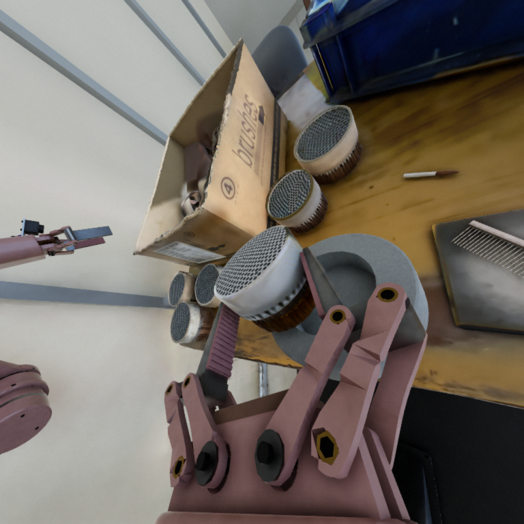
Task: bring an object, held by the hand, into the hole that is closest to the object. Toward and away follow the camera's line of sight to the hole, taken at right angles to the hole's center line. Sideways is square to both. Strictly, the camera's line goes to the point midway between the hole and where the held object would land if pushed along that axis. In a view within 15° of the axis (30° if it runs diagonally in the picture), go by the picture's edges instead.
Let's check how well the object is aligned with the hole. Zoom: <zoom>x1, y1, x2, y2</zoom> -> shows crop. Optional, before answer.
<zoom>180, 150, 440, 410</zoom>
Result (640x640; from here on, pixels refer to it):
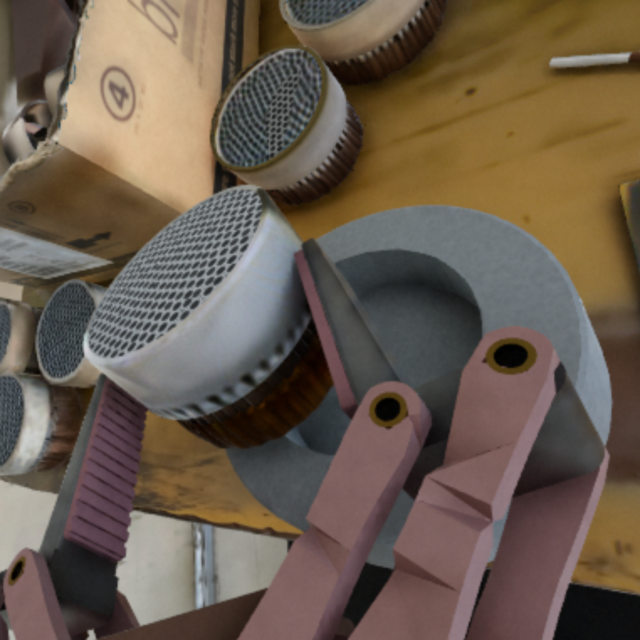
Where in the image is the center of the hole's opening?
x=351, y=340
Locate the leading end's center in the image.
x=262, y=361
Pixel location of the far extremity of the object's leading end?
x=229, y=324
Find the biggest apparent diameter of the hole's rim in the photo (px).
239
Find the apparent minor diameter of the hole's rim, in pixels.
190
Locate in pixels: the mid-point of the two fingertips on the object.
x=211, y=311
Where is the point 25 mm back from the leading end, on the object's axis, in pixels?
x=224, y=322
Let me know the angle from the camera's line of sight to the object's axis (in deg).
52.4
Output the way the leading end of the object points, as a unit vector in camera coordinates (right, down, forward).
[0.63, 0.67, 0.40]
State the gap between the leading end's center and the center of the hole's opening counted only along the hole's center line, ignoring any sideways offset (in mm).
4.8
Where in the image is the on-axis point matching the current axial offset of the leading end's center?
x=344, y=333
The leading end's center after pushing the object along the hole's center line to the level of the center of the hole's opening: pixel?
x=269, y=367
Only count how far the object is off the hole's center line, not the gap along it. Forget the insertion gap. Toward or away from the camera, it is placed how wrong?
Too far away from the camera
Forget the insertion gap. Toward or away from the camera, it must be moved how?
Toward the camera
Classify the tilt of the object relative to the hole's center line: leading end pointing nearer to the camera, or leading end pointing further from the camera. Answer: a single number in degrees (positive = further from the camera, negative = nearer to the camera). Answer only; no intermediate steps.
-5.0
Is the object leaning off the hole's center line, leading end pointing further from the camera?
no
